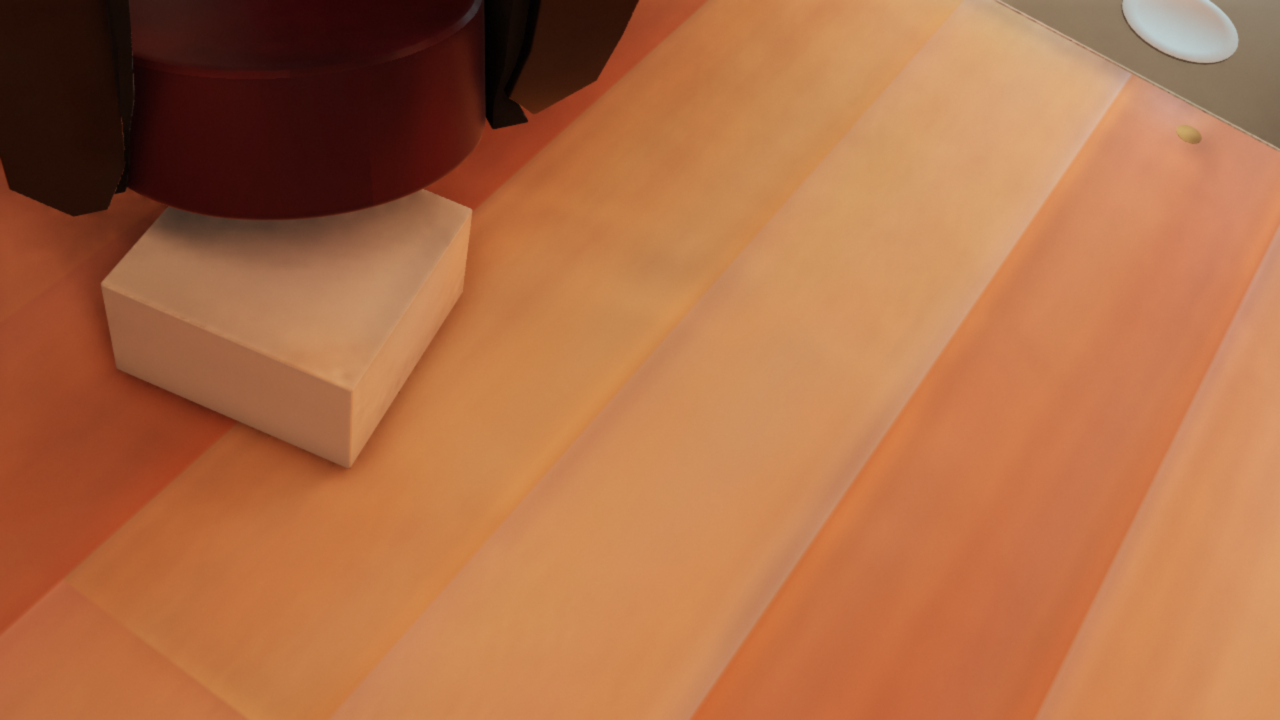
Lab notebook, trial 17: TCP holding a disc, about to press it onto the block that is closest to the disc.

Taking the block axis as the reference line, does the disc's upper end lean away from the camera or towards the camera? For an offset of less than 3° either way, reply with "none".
away
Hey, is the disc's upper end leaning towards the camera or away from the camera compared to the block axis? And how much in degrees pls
away, 18.2°
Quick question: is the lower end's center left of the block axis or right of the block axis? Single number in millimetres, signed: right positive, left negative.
0.4
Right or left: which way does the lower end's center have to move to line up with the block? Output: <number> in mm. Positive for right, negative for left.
-0.4
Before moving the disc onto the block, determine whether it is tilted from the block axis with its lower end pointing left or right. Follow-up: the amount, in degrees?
right, 5.1°
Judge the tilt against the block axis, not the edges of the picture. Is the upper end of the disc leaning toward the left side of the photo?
Yes
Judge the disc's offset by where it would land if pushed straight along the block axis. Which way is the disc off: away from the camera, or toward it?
away
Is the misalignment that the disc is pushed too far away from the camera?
Yes
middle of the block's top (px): (295, 244)
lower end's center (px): (297, 132)
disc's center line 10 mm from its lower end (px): (286, 44)
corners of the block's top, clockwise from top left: (246, 113), (476, 208), (352, 393), (96, 283)
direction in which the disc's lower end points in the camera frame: [-0.03, 0.82, 0.58]
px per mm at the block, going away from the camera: 6.9
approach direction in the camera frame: [-0.17, 0.60, 0.78]
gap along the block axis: 9.7 mm
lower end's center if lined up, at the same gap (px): (294, 182)
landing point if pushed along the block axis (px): (298, 194)
